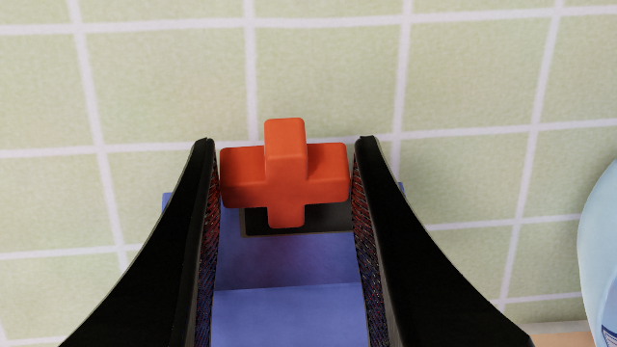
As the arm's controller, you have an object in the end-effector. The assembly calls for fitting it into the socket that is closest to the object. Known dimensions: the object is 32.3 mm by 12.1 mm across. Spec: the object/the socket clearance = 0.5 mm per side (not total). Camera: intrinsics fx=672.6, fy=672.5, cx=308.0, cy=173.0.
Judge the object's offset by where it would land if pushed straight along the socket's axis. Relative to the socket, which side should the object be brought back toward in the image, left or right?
Right

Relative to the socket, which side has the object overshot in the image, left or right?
Left

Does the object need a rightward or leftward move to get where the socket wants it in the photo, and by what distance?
Rightward, 5.5 mm

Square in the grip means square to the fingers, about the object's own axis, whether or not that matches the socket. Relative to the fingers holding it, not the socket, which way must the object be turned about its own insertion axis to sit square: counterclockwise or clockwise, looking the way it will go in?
Clockwise

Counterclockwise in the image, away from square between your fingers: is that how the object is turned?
Yes

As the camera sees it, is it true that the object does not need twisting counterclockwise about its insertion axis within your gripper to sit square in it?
Yes

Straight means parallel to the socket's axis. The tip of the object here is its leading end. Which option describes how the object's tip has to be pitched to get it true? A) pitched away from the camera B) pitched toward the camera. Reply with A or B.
B

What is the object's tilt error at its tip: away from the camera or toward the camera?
The tip is off by 8° away from the camera.

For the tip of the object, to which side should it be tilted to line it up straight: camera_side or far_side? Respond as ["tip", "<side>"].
["tip", "camera_side"]
